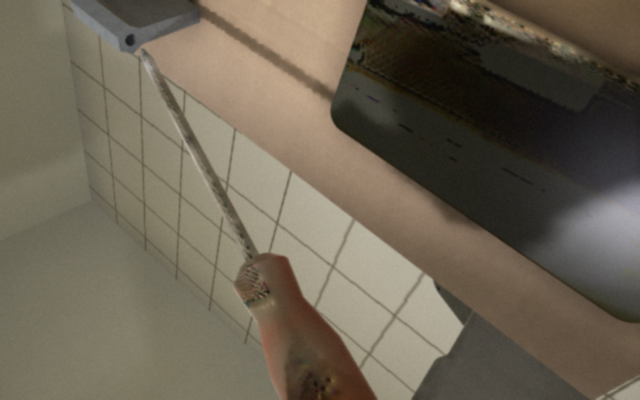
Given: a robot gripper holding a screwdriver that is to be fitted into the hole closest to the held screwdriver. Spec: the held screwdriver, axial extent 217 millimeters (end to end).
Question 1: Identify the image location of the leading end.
[142, 50]
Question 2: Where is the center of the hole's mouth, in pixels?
[131, 40]
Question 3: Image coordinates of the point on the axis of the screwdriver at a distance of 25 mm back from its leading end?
[159, 82]
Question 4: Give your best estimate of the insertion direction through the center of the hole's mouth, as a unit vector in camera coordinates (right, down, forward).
[-0.75, -0.59, 0.29]
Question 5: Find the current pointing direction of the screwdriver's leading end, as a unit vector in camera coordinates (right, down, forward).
[-0.50, -0.76, 0.42]
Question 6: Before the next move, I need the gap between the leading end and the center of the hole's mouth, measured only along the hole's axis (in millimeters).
3
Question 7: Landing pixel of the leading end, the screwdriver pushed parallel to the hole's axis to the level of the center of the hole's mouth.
[138, 47]
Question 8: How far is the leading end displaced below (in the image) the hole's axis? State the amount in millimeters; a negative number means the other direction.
0
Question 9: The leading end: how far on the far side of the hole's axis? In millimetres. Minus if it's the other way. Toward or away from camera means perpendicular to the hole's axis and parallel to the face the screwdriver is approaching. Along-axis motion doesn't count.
+6
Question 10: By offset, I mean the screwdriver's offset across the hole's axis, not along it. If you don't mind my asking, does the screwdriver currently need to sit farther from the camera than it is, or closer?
closer
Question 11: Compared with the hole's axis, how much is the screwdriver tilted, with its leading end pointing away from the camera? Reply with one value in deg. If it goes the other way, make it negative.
+10
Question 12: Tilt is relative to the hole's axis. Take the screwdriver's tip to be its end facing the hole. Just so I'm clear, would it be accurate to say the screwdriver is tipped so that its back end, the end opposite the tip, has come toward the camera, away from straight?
Yes
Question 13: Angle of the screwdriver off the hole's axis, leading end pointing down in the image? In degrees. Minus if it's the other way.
-16
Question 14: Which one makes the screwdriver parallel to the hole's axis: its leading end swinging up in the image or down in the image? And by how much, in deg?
16° down
